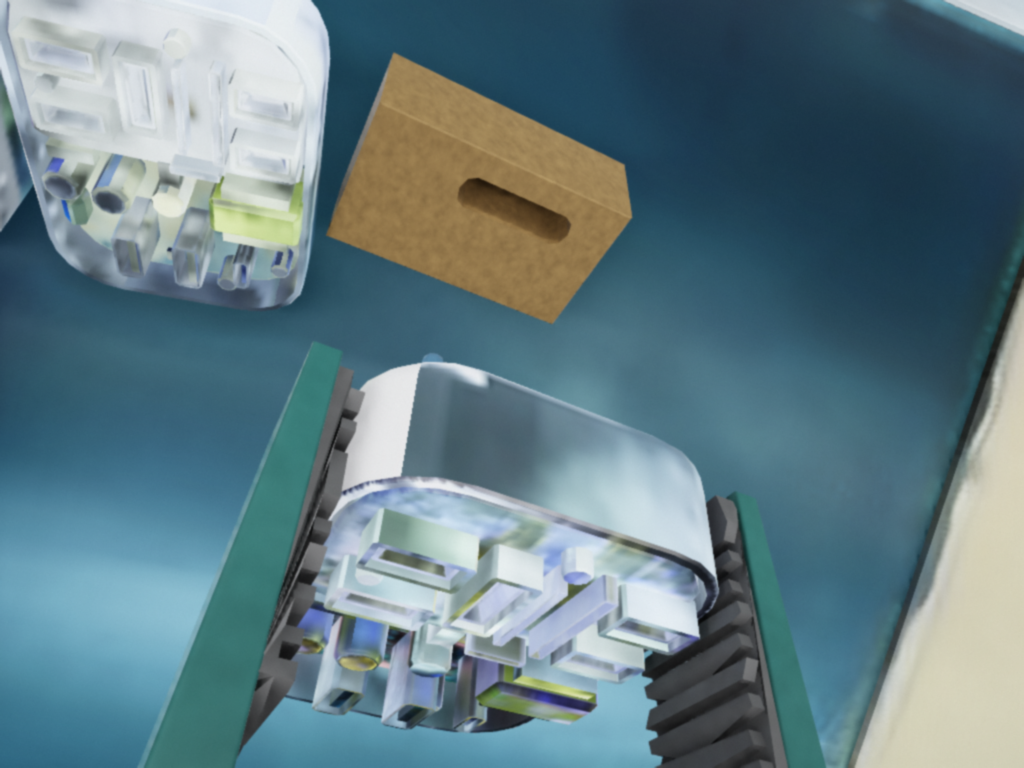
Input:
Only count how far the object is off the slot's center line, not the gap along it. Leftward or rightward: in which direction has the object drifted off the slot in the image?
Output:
Leftward
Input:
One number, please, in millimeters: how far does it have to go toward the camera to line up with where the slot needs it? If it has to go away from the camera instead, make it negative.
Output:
+18 mm
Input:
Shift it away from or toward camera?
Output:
Toward
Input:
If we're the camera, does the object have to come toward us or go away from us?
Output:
toward us
